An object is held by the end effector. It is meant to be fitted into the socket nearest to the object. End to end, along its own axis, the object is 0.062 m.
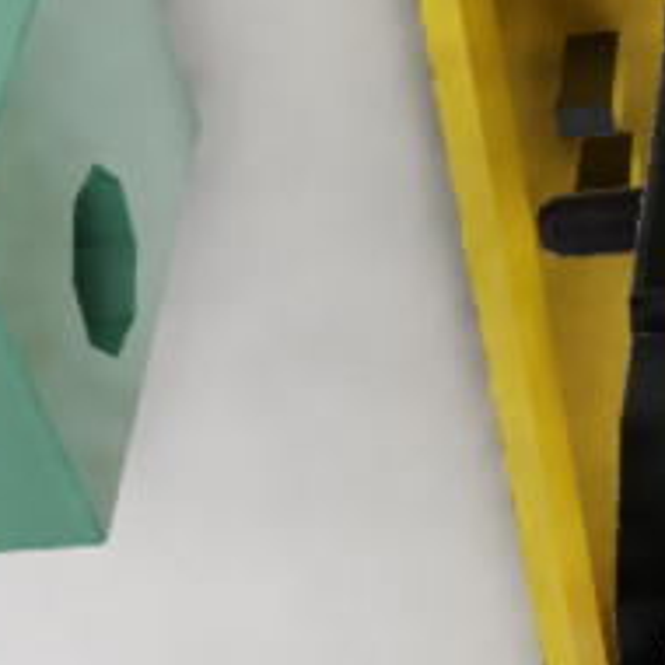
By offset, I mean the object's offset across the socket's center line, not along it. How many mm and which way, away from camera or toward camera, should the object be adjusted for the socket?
2.4 mm away from the camera.
